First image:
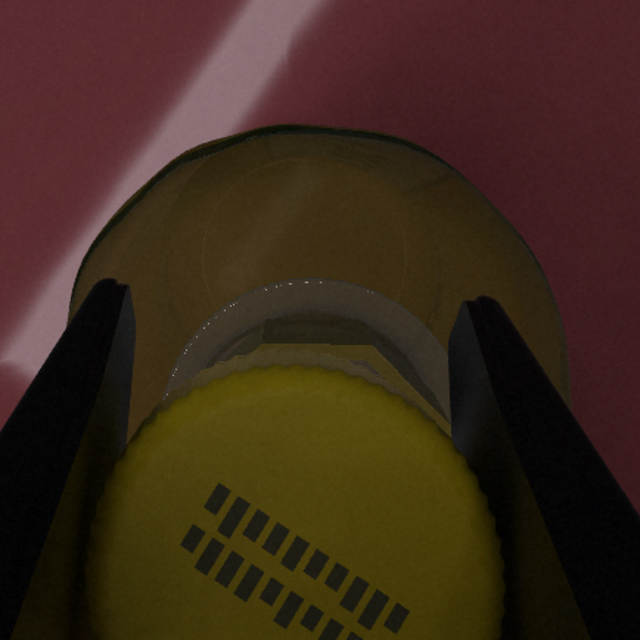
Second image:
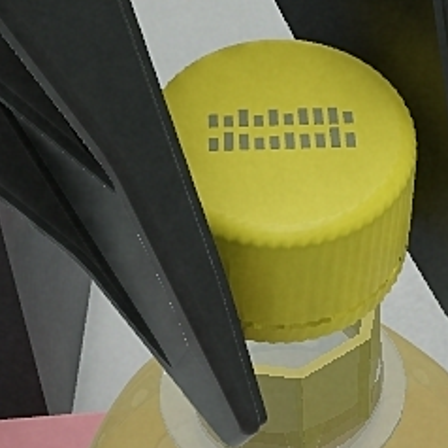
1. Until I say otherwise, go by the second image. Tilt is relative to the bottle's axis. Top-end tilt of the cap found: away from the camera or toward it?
The top end is tilted 6° toward the camera.
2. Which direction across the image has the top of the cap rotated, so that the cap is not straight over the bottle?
Right
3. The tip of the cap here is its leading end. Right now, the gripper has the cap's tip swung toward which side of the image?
Left
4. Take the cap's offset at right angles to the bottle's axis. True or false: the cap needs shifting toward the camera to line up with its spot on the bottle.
True
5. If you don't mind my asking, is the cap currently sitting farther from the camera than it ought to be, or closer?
farther
